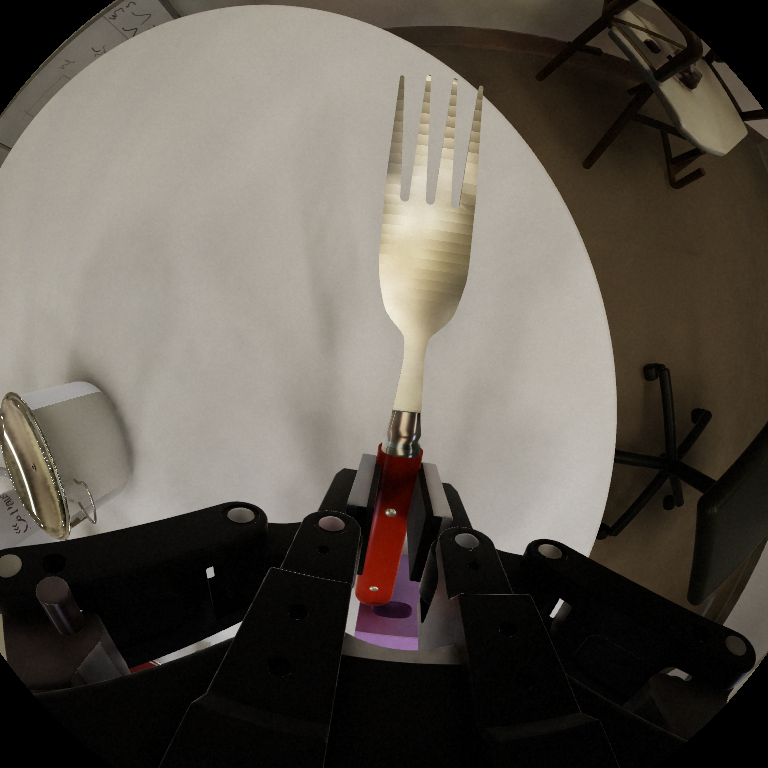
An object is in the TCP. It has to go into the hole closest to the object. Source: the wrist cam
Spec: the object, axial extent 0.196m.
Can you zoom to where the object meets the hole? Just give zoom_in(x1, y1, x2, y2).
zoom_in(270, 480, 430, 640)
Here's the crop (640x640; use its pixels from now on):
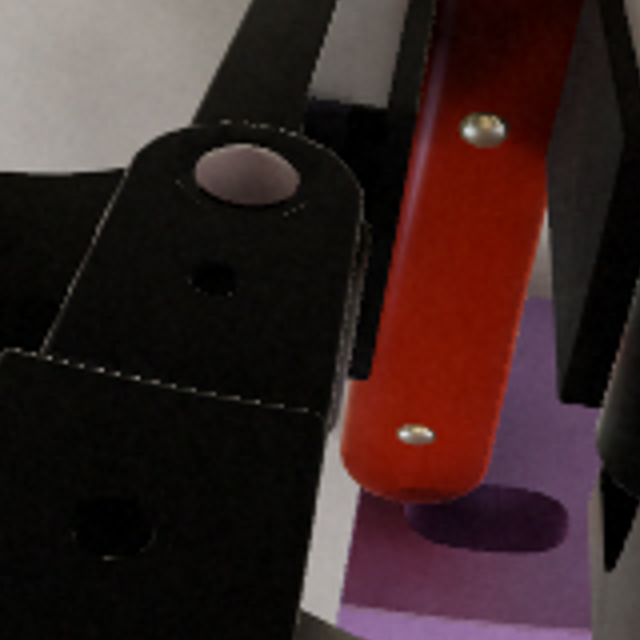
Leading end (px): (408, 488)
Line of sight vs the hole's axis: 41°
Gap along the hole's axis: 0.5 mm
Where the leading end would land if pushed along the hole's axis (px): (408, 491)
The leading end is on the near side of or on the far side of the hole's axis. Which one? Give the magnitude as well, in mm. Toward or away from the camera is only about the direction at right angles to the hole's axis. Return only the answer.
Far side, 2.1 mm
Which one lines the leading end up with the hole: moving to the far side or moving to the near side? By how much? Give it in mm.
Near side, 2.1 mm
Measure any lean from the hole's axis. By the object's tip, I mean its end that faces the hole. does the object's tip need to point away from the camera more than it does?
no
